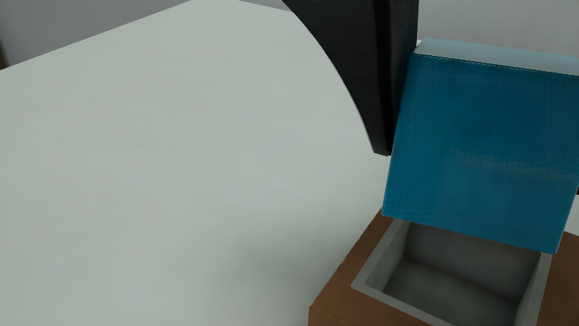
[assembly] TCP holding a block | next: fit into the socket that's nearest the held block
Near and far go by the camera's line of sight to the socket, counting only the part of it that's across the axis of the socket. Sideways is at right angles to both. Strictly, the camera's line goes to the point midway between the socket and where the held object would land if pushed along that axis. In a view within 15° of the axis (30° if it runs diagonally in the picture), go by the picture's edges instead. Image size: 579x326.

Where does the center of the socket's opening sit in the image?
(456, 267)
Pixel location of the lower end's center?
(464, 202)
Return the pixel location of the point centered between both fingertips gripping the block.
(478, 139)
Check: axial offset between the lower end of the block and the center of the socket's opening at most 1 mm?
No
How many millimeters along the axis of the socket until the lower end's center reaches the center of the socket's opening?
22.8 mm
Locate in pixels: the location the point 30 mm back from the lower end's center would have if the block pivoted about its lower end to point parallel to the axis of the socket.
(493, 102)
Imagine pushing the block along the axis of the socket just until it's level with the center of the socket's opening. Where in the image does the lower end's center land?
(447, 262)
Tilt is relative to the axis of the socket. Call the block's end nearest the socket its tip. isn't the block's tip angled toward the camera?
yes
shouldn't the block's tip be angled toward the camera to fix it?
no
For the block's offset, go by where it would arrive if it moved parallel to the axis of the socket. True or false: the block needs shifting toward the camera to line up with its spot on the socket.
True
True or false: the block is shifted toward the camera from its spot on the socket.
False
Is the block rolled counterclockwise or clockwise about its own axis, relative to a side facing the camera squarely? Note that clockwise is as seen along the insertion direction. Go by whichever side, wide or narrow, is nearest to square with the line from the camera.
Counterclockwise
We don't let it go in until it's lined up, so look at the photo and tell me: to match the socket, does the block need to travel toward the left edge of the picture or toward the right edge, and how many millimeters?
Toward the right edge, 2.8 mm
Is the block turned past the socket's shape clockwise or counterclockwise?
counterclockwise
